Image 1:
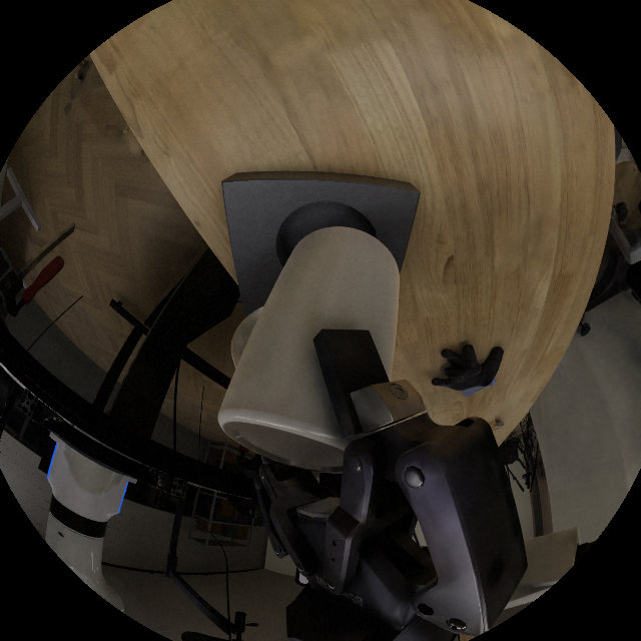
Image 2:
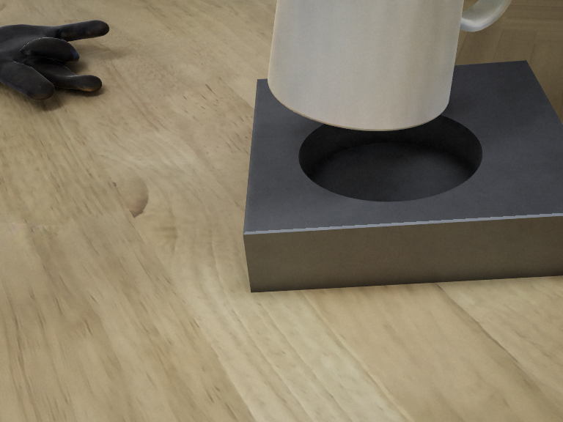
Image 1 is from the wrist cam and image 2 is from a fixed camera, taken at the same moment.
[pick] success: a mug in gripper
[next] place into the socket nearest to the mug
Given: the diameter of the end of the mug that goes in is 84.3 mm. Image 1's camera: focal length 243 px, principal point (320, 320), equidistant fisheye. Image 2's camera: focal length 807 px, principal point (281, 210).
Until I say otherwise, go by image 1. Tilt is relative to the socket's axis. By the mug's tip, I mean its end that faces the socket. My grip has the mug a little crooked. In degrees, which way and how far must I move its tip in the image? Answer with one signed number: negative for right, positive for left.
9°
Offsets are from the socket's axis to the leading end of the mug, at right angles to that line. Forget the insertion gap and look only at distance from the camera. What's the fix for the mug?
Move it toward the camera.
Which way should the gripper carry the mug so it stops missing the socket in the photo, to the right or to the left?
It should carry it to the left.
